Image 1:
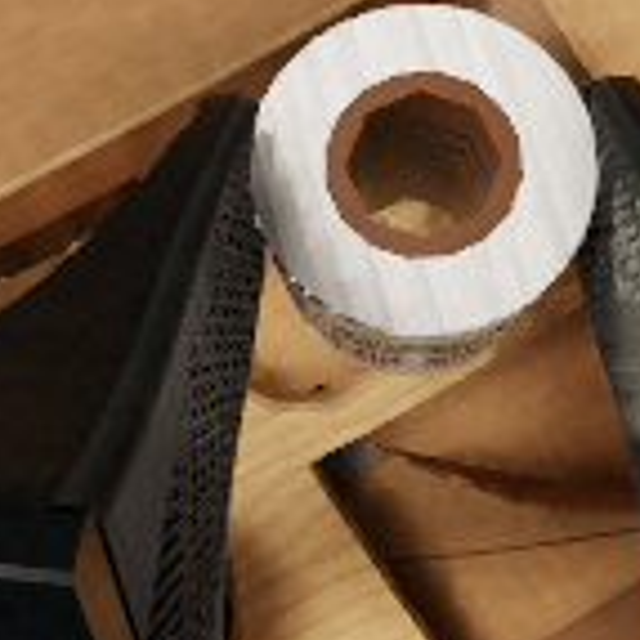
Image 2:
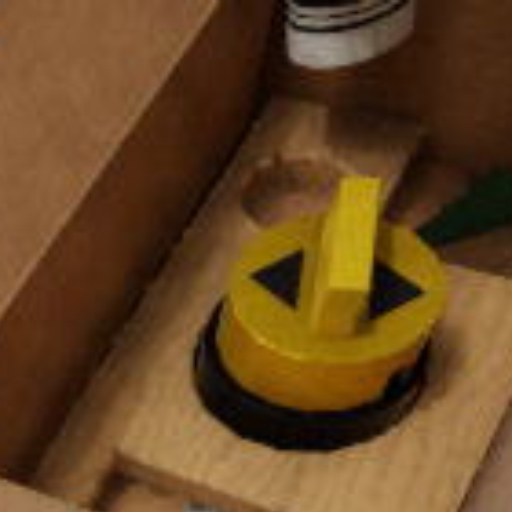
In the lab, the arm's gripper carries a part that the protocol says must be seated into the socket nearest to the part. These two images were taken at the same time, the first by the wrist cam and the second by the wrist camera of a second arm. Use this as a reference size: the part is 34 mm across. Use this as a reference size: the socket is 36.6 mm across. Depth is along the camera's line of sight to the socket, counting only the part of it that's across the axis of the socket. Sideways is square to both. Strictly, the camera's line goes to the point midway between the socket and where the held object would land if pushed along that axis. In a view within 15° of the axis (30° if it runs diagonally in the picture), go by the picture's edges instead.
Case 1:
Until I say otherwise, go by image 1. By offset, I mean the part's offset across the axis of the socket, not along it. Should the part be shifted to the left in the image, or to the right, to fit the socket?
It should be shifted to the left.

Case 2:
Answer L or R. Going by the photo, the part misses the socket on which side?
R

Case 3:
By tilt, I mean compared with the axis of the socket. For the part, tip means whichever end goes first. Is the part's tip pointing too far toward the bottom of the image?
Yes

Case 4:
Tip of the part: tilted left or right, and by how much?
Right by 4°

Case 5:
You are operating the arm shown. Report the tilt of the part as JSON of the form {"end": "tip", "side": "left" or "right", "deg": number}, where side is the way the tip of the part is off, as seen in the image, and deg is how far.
{"end": "tip", "side": "right", "deg": 4}

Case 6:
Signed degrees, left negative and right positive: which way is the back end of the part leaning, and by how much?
-4°

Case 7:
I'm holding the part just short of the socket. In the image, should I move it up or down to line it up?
down
